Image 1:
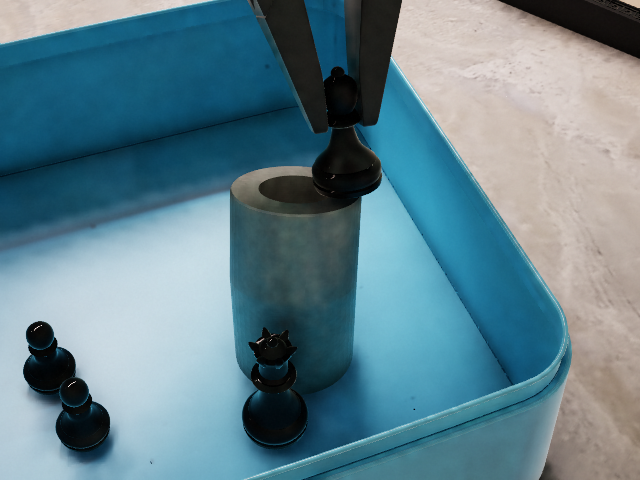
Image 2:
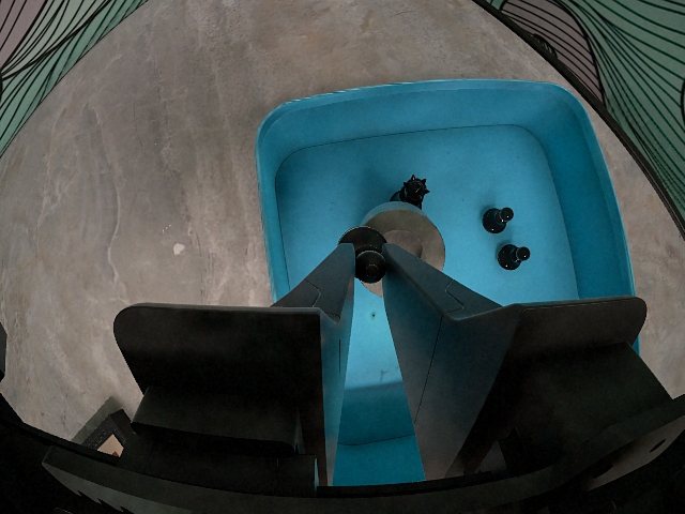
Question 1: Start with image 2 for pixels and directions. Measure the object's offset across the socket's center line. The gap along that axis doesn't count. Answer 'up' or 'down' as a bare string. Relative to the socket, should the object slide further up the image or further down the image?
down

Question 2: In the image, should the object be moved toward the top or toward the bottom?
Bottom

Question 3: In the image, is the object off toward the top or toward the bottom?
Top

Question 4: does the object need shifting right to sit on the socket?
yes

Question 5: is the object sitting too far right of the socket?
no

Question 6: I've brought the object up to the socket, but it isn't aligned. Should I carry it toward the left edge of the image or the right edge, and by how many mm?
The right edge, 14.3 mm

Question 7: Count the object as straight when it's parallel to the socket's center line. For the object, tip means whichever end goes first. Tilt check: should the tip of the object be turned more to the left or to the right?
right

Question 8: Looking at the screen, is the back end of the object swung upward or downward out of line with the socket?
upward

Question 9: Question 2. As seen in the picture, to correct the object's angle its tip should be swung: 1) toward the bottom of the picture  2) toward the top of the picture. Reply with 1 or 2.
2

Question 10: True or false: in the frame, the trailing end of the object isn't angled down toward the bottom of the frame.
True
